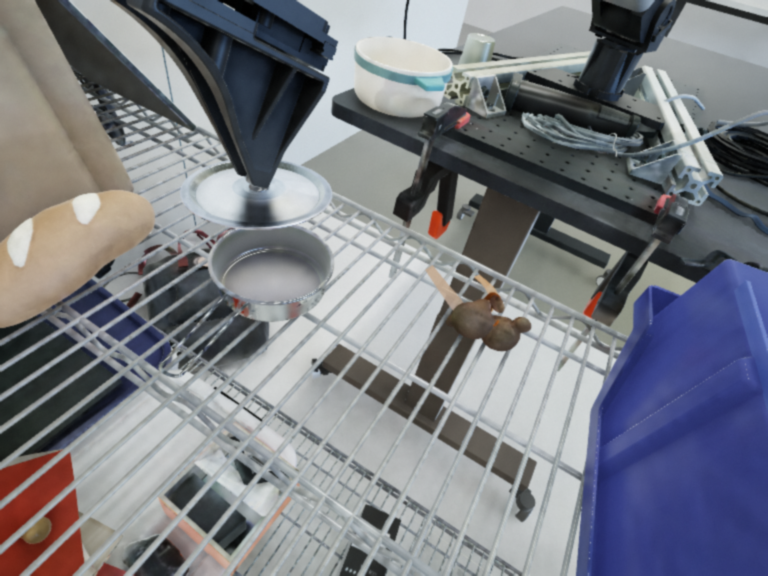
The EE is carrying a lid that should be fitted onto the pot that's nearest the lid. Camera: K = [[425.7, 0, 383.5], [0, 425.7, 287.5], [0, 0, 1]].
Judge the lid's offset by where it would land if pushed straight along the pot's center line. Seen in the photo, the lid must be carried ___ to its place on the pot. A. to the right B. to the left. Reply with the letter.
A

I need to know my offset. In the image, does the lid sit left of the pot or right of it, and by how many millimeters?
Left of it, 8.0 mm

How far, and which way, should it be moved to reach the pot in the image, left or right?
8.0 mm right

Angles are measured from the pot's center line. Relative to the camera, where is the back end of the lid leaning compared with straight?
Away from the camera

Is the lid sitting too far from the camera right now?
No

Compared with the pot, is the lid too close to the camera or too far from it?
Too close
